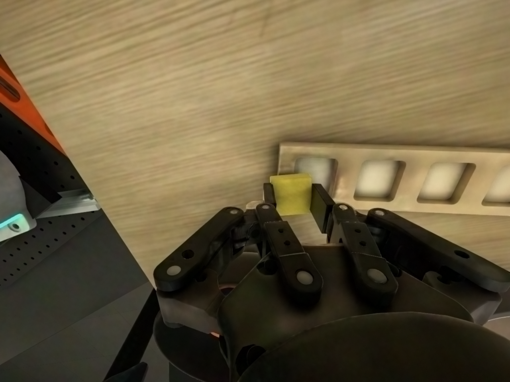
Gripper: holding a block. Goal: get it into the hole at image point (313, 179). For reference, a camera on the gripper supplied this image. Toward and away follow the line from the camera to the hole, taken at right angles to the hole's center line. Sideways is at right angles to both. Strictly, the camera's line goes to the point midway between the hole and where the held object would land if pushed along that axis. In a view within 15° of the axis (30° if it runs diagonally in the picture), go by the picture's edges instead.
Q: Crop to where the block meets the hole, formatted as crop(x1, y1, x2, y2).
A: crop(170, 110, 340, 280)
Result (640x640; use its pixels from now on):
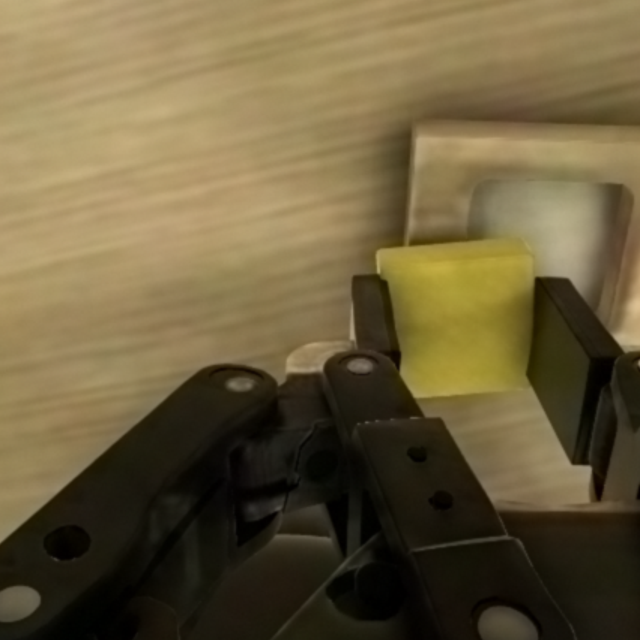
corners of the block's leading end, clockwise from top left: (375, 247), (523, 234), (520, 365), (383, 376)
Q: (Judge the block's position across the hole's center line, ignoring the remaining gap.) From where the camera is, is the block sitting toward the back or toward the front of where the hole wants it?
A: back
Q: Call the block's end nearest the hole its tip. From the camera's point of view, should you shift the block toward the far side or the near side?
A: The near side
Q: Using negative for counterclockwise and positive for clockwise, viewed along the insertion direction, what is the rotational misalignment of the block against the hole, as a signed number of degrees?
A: -6°
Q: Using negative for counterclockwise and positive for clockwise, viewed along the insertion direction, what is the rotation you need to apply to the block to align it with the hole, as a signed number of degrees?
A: +6°
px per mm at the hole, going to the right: 4.8
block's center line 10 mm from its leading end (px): (458, 330)
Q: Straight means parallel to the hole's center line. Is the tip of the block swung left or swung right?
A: It's swung left.
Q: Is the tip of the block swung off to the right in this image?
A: No.
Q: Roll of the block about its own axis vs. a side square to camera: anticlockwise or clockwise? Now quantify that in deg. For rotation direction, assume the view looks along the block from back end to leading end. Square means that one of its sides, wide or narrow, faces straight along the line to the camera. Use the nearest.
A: 16 degrees clockwise
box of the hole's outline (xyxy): [455, 177, 638, 338]
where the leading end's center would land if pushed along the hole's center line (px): (448, 294)
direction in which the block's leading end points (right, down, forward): [-0.02, -0.44, 0.90]
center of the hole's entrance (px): (542, 261)
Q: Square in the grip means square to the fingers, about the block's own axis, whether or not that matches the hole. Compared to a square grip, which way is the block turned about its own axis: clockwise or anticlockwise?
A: anticlockwise
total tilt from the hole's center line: 4 degrees
